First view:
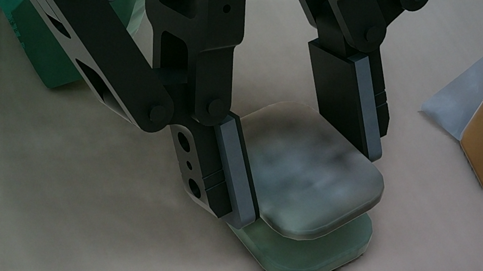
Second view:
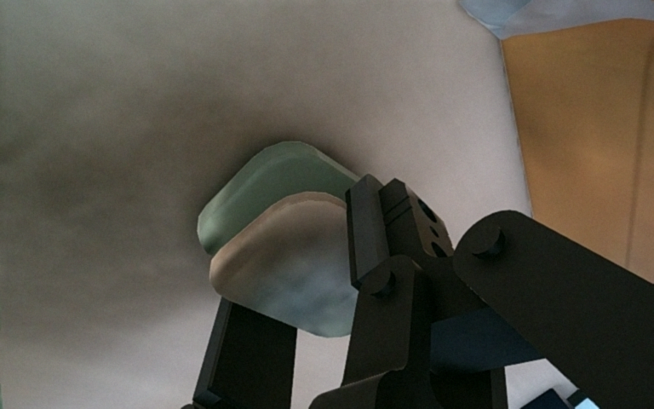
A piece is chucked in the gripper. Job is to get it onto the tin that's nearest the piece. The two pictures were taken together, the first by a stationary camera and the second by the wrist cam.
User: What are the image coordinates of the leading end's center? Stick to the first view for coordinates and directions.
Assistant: (295, 172)
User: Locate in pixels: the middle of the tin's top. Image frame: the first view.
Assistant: (288, 198)
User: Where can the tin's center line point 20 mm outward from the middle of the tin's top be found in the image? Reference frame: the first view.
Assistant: (299, 155)
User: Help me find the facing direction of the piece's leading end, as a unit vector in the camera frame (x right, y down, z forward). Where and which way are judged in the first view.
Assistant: [0.01, 0.72, 0.69]
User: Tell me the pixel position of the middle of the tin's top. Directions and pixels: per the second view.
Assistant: (306, 231)
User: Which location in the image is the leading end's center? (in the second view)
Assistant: (323, 268)
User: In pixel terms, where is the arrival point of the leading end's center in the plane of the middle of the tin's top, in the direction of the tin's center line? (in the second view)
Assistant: (306, 233)
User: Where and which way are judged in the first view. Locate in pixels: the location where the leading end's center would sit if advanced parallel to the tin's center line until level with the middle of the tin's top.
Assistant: (287, 199)
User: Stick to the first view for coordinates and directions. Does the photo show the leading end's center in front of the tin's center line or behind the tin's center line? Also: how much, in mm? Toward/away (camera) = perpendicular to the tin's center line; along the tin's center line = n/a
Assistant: in front, 1 mm
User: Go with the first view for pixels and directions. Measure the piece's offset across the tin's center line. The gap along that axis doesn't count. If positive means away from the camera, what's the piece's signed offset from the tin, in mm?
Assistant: -1 mm
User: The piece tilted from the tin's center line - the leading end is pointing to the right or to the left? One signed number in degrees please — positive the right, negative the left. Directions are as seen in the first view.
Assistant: 10
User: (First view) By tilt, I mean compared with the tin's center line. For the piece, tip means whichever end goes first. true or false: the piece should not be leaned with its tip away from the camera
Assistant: false
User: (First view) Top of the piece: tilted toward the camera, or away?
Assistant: Away
